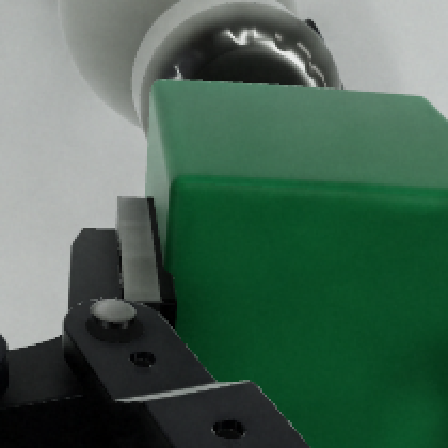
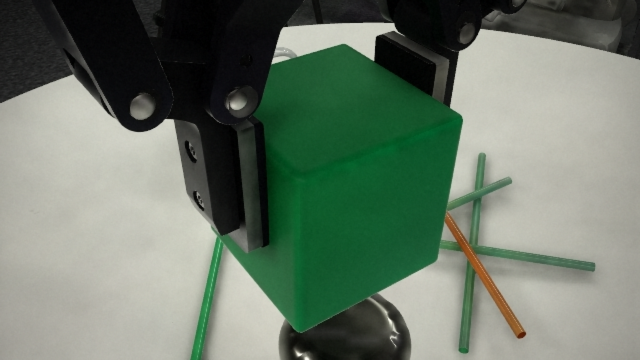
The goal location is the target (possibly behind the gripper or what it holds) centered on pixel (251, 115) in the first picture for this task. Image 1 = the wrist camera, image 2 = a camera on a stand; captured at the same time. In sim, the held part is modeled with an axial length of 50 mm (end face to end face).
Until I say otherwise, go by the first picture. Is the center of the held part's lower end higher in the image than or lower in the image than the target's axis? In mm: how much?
lower, 11.5 mm
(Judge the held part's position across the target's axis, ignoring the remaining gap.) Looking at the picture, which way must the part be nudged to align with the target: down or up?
Up
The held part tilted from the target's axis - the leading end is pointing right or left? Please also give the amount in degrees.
right, 3°
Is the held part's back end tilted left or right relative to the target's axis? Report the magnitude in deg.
left, 3°
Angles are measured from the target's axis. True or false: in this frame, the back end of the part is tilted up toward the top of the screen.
False
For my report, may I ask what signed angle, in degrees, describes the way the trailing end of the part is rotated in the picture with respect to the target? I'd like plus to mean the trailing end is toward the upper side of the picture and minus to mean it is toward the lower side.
-2°
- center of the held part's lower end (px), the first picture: (278, 216)
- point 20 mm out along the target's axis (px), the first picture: (273, 144)
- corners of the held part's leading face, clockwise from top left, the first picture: (151, 76), (427, 93), (385, 339), (136, 332)
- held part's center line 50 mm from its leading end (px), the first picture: (334, 356)
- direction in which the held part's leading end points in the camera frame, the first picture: [0.01, -0.50, 0.87]
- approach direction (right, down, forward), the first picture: [-0.05, -0.47, 0.88]
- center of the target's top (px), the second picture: (345, 324)
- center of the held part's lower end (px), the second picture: (321, 245)
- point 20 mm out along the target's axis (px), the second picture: (346, 282)
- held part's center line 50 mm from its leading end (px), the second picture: (326, 99)
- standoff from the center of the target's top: 26.3 mm
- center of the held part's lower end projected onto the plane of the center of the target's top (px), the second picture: (322, 301)
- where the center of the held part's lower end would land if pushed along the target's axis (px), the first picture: (250, 169)
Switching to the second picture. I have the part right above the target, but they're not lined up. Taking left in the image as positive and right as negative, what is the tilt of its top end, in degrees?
-2°
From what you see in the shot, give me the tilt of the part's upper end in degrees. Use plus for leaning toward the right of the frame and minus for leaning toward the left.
2°
